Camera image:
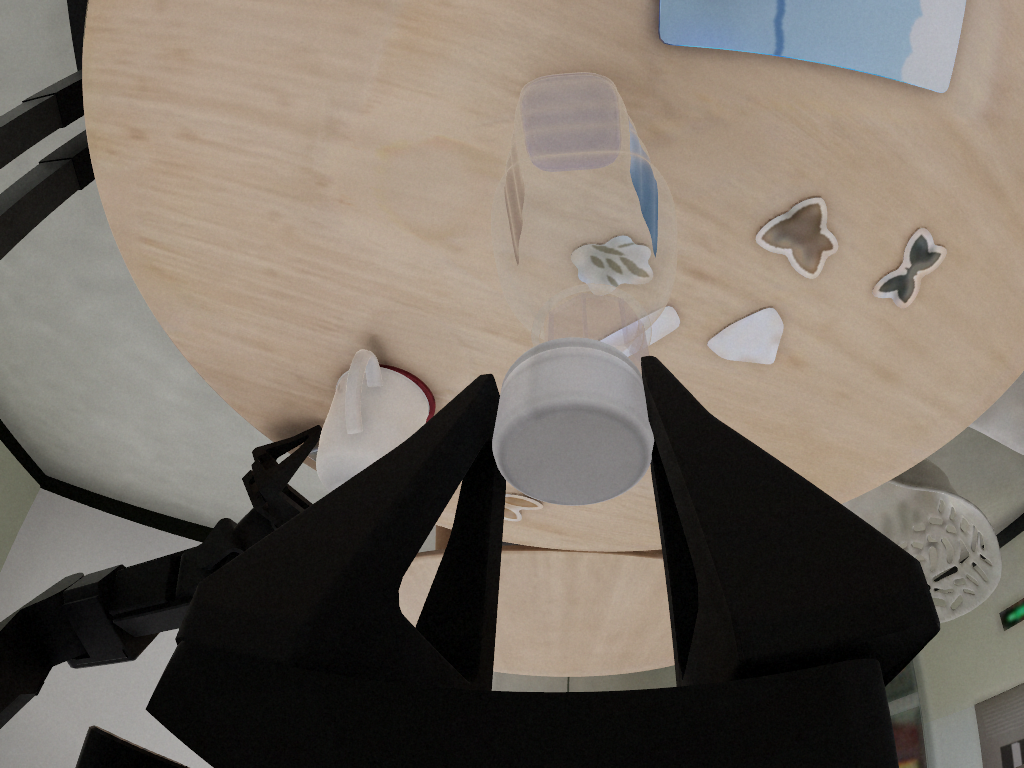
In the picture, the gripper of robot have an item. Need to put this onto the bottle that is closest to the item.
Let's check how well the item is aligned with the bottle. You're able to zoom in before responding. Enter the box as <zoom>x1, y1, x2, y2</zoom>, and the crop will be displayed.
<zoom>400, 270, 690, 560</zoom>
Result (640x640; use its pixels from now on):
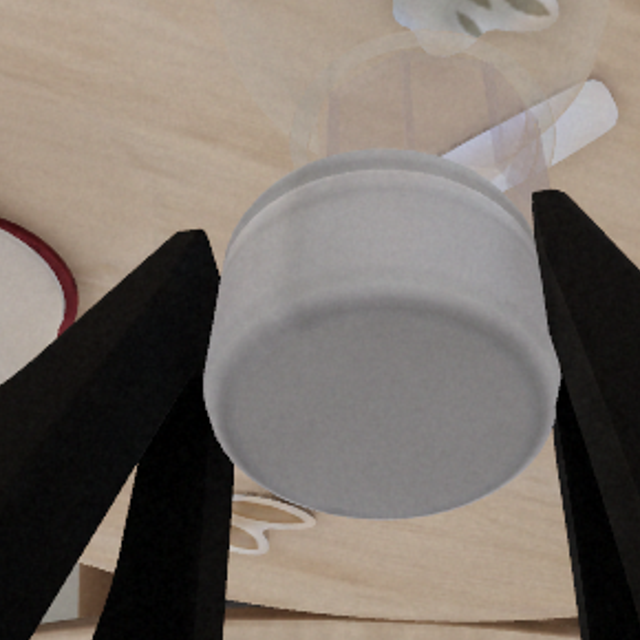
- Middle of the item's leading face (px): (382,265)
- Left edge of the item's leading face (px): (232,271)

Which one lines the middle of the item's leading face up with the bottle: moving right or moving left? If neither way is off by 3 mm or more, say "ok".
Right
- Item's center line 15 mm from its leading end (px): (382,370)
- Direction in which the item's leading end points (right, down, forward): [0.09, -0.64, 0.76]
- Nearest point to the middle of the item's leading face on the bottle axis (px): (436,290)

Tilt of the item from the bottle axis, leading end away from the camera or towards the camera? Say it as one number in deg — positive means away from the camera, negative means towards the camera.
6.9

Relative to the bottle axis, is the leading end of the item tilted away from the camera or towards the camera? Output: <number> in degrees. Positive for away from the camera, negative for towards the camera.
6.9
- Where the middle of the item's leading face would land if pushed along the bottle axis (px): (381,214)
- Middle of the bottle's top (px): (433,239)

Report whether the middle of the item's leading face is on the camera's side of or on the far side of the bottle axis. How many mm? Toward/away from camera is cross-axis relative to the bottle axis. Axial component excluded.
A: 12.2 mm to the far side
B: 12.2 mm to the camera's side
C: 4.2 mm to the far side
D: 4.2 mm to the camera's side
D
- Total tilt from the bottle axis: 6.9°
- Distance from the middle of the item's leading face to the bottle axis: 6.9 mm
